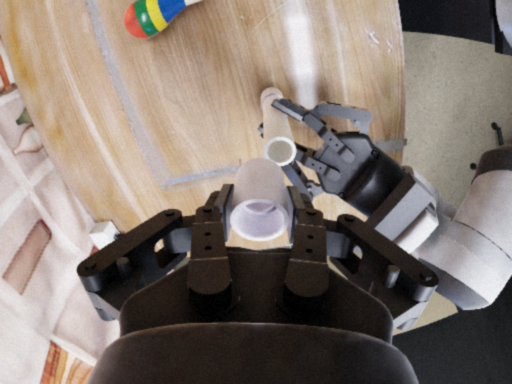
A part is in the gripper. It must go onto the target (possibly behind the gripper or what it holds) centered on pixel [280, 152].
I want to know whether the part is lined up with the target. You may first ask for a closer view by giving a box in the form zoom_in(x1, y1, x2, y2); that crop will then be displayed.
zoom_in(170, 110, 330, 270)
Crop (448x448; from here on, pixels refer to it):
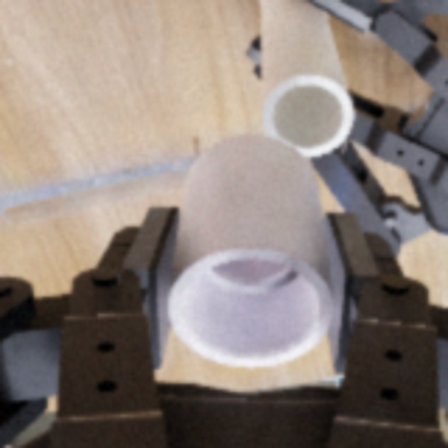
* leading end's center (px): (252, 192)
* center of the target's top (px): (308, 117)
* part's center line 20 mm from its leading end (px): (251, 240)
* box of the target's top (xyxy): [262, 76, 353, 156]
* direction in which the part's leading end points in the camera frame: [0.02, -0.60, 0.80]
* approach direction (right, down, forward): [0.03, -0.59, 0.81]
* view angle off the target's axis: 27°
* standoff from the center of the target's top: 33.3 mm
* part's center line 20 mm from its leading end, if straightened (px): (250, 239)
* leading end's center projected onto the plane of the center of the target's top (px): (253, 131)
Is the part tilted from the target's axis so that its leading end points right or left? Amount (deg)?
0°
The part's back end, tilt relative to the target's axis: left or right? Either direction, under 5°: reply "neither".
neither
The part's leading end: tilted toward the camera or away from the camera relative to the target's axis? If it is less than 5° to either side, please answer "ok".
ok
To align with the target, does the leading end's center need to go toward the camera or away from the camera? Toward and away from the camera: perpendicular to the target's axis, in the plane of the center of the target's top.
toward
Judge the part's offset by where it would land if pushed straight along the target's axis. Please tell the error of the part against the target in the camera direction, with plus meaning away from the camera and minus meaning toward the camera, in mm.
+3.5 mm
